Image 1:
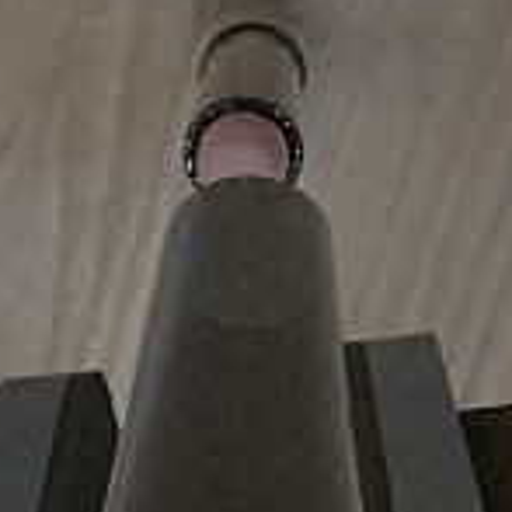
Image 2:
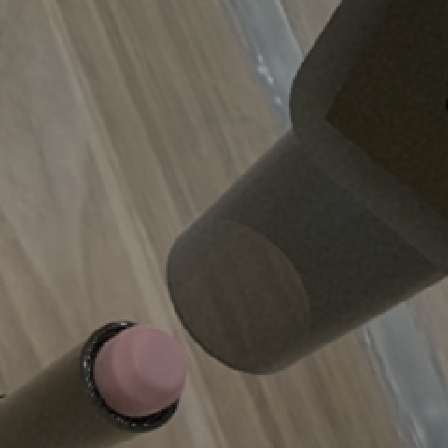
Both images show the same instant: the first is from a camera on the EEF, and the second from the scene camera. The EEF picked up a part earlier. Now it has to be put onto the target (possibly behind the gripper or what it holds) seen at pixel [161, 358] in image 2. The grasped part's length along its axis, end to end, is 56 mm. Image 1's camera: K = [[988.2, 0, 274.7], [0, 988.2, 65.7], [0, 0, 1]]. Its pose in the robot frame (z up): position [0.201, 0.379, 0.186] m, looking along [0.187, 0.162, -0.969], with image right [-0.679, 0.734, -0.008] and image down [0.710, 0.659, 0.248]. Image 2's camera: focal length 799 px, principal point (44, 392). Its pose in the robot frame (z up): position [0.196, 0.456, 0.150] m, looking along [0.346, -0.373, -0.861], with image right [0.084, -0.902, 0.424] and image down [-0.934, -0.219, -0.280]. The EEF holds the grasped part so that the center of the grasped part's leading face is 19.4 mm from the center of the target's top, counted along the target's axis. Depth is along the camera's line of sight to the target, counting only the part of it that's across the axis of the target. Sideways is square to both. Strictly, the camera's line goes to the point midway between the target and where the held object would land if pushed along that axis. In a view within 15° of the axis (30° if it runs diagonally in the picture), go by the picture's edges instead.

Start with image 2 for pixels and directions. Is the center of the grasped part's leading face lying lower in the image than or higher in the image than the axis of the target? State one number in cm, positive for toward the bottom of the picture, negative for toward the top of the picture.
-0.2
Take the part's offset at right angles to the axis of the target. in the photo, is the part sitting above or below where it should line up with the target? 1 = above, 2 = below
1
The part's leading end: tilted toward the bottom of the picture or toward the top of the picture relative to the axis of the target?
Down
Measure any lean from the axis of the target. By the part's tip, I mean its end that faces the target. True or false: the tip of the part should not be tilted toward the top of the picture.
False
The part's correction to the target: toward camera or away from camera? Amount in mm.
Away from camera, 2 mm.
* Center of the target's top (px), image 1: (240, 173)
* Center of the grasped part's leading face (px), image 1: (249, 254)
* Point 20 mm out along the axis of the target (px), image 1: (232, 240)
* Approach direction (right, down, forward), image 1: [0.01, -0.25, 0.97]
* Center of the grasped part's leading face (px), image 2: (241, 294)
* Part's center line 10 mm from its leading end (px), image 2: (303, 248)
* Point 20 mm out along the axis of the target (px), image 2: (264, 300)
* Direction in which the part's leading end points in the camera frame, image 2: [-0.38, 0.34, 0.86]
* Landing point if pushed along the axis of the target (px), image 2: (145, 352)
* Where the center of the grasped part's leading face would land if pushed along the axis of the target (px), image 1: (254, 187)
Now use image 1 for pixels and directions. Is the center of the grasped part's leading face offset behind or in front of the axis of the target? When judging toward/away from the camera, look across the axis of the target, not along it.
Behind
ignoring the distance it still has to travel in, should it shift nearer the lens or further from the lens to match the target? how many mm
nearer the lens, 2 mm
